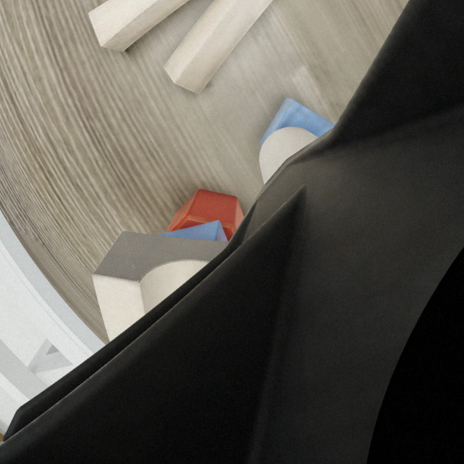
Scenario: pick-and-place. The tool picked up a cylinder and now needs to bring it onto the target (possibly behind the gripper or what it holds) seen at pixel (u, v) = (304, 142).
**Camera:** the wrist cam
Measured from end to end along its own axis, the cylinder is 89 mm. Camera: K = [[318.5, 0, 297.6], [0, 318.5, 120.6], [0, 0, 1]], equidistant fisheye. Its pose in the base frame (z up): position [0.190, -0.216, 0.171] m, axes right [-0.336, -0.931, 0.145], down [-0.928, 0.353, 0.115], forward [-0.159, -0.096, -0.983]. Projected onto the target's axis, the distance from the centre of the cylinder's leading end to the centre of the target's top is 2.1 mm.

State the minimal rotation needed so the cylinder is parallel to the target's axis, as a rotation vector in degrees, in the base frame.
[-2, 0, 0]
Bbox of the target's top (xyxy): [260, 99, 346, 183]

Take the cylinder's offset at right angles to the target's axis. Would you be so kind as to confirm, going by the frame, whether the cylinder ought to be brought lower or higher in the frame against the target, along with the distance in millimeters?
Higher, 7 mm

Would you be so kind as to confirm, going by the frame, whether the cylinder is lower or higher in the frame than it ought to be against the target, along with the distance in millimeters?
Lower, 7 mm
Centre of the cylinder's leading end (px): (291, 158)

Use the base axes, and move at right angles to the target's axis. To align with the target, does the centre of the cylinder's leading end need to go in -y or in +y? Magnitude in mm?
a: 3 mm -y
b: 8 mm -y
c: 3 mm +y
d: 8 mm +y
b

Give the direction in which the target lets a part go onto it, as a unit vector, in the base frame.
[0.00, 0.00, -1.00]
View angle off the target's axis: 14°
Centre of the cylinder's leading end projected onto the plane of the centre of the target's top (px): (290, 157)
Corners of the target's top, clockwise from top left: (293, 99), (346, 131), (314, 183), (260, 153)
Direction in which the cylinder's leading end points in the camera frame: [-0.17, -0.10, 0.98]
